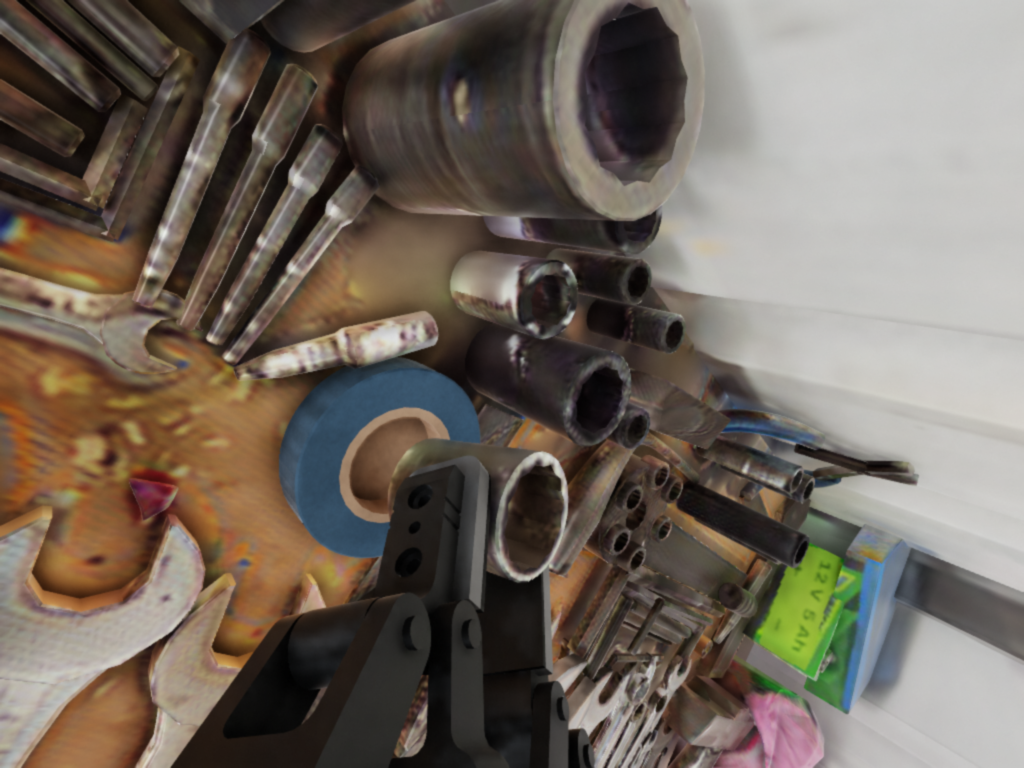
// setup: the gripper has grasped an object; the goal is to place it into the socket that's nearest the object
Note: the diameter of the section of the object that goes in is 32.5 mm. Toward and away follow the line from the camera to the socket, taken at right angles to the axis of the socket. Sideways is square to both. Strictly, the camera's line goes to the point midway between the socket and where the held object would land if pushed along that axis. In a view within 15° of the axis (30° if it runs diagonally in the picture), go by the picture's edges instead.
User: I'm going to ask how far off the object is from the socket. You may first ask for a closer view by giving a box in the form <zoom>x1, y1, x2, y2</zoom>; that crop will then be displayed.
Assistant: <zoom>290, 310, 620, 640</zoom>
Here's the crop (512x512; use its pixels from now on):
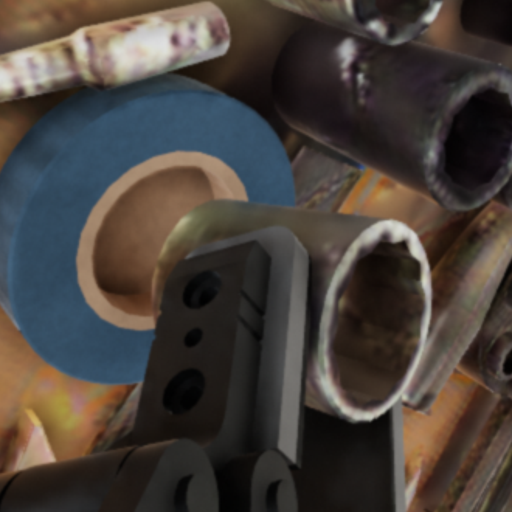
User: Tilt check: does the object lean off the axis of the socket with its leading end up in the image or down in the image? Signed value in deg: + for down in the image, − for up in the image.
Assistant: 18
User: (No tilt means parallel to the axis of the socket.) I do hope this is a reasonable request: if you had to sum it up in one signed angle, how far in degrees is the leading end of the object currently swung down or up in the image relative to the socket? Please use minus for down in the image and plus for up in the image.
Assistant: -18°
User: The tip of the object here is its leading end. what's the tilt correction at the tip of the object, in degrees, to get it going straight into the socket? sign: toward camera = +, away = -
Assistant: -2°
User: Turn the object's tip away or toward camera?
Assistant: away
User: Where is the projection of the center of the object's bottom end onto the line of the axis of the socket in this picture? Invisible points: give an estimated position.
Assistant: x=216, y=279
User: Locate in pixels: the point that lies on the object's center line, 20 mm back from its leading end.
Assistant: x=291, y=298
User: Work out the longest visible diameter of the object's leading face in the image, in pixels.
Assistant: 167
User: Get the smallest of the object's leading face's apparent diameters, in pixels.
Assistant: 111
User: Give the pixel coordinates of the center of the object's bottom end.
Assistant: x=214, y=279
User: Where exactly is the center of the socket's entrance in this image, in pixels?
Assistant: x=169, y=242
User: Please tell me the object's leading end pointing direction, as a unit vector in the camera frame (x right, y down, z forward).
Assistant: [-0.81, -0.06, 0.59]
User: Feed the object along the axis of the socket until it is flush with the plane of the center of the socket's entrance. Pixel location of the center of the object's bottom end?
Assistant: x=167, y=241
